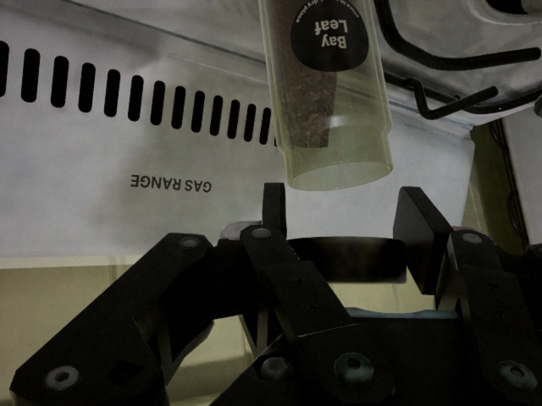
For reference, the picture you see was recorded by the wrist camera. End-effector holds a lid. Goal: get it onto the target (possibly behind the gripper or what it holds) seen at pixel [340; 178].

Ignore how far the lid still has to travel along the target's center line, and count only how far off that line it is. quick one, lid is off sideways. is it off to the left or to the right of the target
to the left
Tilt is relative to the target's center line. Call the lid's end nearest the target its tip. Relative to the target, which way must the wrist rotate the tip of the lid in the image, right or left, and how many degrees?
Left, 7 degrees
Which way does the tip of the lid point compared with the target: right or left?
Right
